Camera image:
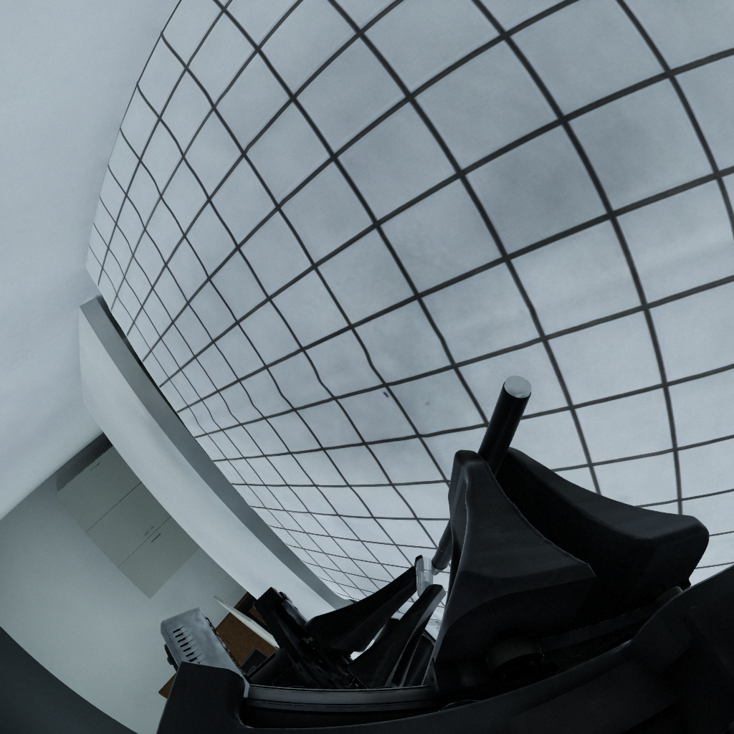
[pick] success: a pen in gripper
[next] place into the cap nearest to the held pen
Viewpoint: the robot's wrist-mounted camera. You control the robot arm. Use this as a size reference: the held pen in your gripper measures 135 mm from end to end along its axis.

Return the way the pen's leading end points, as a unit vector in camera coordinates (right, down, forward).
[-0.03, 0.78, 0.63]
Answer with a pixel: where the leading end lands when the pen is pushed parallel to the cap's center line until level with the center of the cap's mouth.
(434, 574)
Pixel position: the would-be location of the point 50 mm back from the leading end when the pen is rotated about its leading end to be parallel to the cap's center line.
(436, 523)
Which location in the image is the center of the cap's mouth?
(424, 564)
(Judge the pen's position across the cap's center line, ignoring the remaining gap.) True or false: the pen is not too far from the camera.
True
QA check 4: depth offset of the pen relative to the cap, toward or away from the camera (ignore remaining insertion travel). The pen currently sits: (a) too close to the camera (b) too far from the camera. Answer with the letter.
a
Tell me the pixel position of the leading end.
(434, 572)
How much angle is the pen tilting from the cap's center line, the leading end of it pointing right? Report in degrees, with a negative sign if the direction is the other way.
-9.0
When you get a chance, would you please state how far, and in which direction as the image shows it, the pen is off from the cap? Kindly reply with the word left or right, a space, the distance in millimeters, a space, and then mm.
right 5.3 mm
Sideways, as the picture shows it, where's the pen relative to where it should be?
Too far right
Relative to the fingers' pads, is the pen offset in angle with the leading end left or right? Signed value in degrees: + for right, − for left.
0.1
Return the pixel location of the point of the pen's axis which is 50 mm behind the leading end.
(455, 532)
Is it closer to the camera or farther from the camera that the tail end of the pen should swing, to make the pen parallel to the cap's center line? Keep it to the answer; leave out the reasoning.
Farther
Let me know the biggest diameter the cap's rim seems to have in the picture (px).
17 px
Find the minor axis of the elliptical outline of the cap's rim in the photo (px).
14 px
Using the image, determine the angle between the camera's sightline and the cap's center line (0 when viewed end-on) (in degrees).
26.7°
